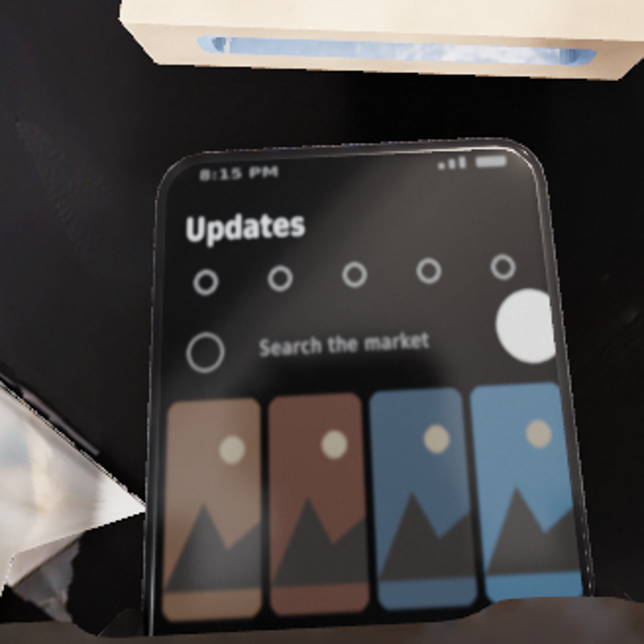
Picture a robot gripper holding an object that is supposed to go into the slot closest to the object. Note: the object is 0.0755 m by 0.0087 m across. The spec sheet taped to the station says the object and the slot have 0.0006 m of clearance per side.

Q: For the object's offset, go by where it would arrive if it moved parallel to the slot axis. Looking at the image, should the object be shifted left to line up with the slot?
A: No

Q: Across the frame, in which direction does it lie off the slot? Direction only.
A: left

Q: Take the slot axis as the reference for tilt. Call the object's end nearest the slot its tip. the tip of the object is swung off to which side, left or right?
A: left
